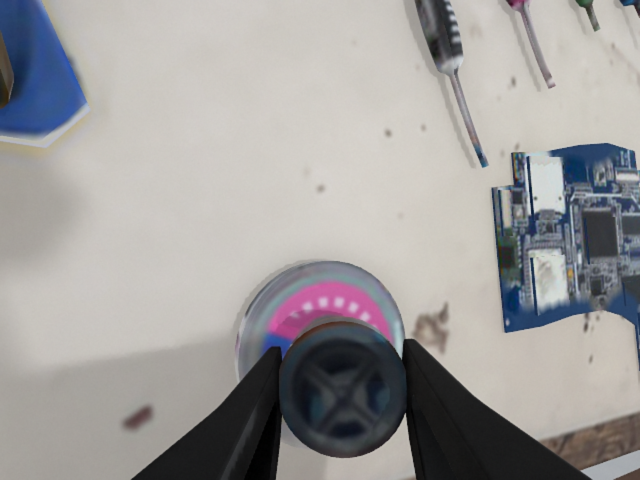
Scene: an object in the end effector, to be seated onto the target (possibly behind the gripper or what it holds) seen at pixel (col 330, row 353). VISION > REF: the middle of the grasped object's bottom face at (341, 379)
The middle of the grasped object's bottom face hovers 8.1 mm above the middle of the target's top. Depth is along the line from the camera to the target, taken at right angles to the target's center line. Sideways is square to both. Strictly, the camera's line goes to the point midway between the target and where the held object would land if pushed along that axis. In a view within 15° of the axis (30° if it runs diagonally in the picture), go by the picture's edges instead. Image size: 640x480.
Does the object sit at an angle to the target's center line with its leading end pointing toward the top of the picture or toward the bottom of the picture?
Up
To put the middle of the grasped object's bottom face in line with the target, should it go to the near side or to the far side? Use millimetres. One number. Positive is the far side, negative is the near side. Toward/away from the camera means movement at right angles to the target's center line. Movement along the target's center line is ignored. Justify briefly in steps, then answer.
Leading end at (341, 379), target at (330, 353)
Gap along the axis ≈ 8.1 mm
Pushed straight on, it lands at (331, 371)
Its miss has a component of 9.4 px to the far side
Scale that way ≈ 2.91 px/mm
Offset = 9.4 / 2.91 = 3.2 mm
So: -3.2
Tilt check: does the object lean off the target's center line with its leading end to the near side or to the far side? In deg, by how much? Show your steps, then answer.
Leading end at (341, 379)
10 mm back along its center line: (342, 390)
If it were straight, that would be at (357, 389)
The difference has a component of 10.9 px to the near side
At about 3.3 px/mm, that's 10.9 / 3.3 = 3.3 mm
Its rear end leans asin(3.3 / 10) = 19° that way, so its leading end points to the far side
So: 19 degrees to the far side
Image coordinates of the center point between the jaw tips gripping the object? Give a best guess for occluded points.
(341, 360)
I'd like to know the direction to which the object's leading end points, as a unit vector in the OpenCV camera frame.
[0.04, 0.04, 1.00]
